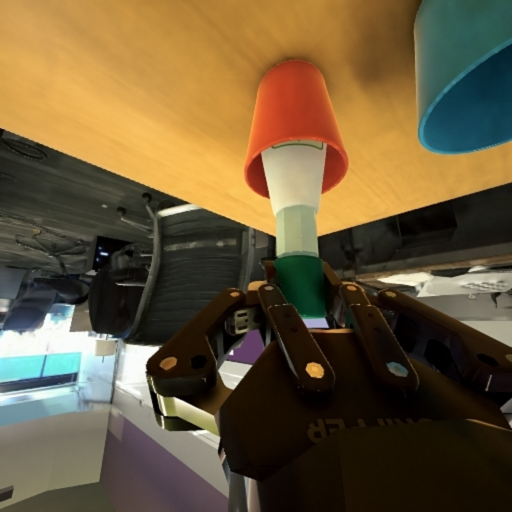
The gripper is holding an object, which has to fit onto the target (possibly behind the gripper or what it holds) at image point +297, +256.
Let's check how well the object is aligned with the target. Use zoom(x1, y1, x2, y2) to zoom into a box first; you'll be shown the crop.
zoom(250, 240, 350, 340)
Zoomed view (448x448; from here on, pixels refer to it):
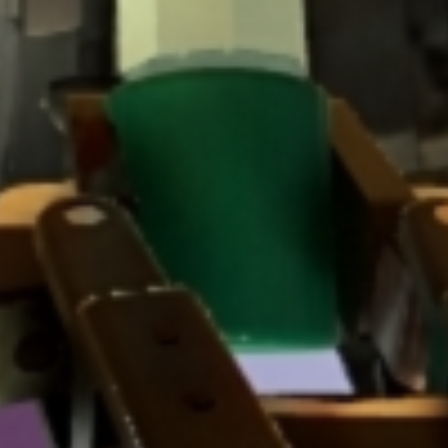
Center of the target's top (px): (213, 75)
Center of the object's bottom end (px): (214, 96)
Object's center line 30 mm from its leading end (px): (219, 291)
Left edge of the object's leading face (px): (104, 98)
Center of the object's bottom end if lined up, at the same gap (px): (214, 93)
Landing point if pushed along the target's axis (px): (213, 79)

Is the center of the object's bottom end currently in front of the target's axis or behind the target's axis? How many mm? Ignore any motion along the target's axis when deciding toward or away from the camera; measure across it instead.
Unclear from this view: probably between 2.0 mm in front and 10.0 mm behind. A closer look or another angle would help.
